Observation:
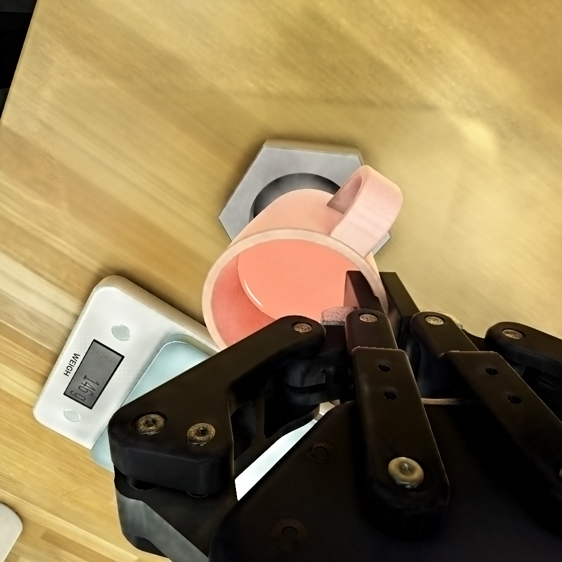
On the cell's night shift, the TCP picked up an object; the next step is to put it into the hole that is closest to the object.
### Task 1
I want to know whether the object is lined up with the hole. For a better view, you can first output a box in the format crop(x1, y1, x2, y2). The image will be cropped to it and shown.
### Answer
crop(180, 110, 420, 350)
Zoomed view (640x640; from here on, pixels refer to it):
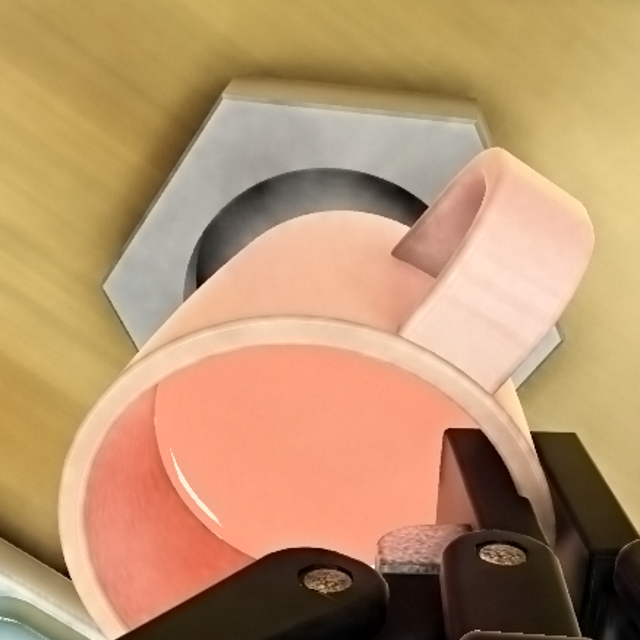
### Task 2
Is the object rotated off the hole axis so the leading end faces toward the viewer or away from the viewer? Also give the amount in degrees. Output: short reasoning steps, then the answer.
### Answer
Leading end at (343, 338)
50 mm back along its center line: (313, 484)
If it were straight, that would be at (312, 485)
The difference has a component of 1.6 px toward the viewer
At about 6.12 px/mm, that's 1.6 / 6.12 = 0.3 mm
Its rear end leans asin(0.3 / 50) = 0° that way
Answer: 0°
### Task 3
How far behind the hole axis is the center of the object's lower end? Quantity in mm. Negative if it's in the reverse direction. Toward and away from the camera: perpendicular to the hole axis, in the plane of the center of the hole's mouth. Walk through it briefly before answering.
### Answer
Leading end at (343, 338), hole at (327, 313)
Gap along the axis ≈ 14.8 mm
Pushed straight in, it lands at (350, 306)
Its miss has a component of 12.1 px toward the viewer
Scale that way ≈ 4.96 px/mm
Offset = 12.1 / 4.96 = 2.4 mm
Answer: -2.4
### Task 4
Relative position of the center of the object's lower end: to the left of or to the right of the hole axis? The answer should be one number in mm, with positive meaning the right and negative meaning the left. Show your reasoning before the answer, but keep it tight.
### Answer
Leading end at (343, 338), hole at (327, 313)
Gap along the axis ≈ 14.8 mm
Pushed straight in, it lands at (350, 306)
Its miss has a component of 21.0 px to the right
Scale that way ≈ 5.37 px/mm
Offset = 21.0 / 5.37 = 3.9 mm
Answer: +3.9
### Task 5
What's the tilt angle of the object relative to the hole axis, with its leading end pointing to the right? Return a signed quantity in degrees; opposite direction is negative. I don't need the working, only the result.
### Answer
0
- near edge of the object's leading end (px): (374, 211)
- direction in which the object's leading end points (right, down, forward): [0.14, -0.49, 0.86]
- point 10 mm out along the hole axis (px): (322, 334)
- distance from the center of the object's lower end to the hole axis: 4.6 mm
